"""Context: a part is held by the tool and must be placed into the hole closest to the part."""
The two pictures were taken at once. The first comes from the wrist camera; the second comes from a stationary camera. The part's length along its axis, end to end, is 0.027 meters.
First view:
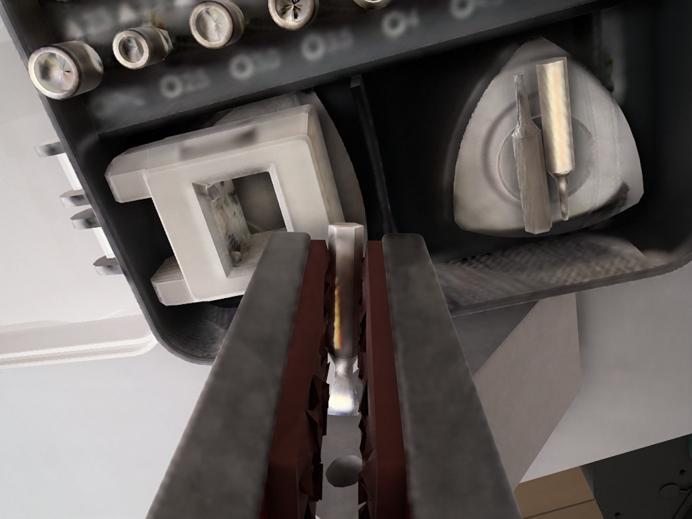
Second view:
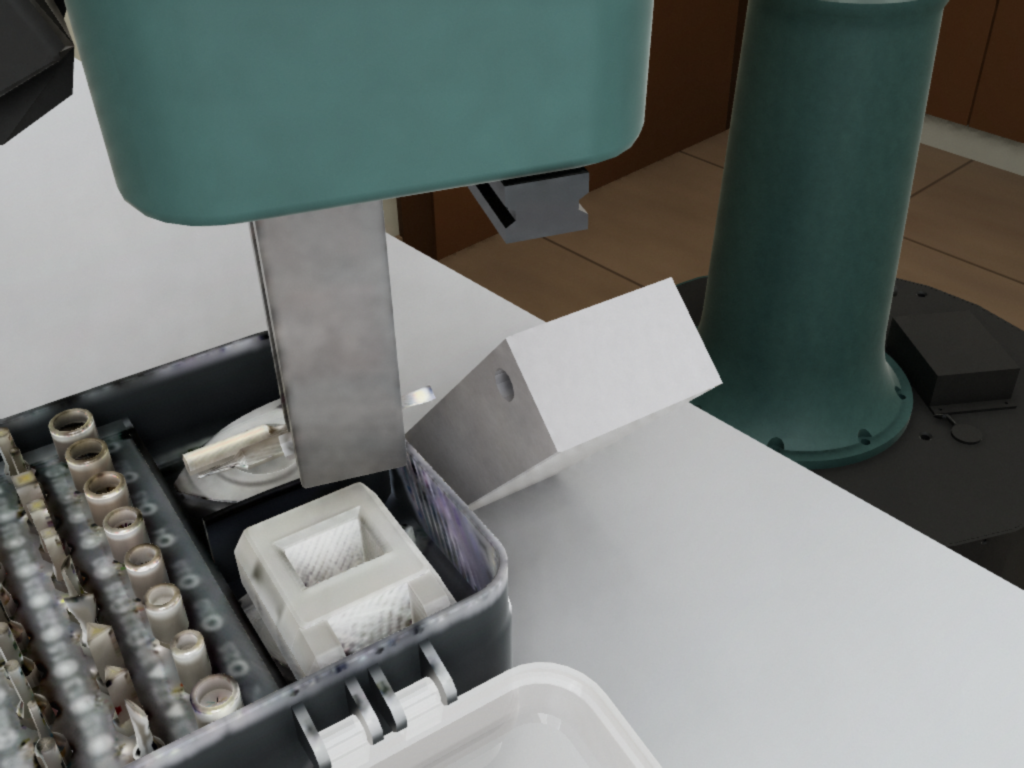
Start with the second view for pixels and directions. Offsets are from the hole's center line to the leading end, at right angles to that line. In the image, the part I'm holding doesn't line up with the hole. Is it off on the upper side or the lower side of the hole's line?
upper

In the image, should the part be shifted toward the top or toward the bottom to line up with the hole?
Toward the bottom

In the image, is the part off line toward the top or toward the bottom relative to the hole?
Toward the top

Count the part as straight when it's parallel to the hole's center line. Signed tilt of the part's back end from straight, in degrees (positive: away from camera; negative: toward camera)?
+19°

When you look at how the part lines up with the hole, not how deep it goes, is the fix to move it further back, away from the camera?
No

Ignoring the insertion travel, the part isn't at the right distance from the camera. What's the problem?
It's too far from the camera.
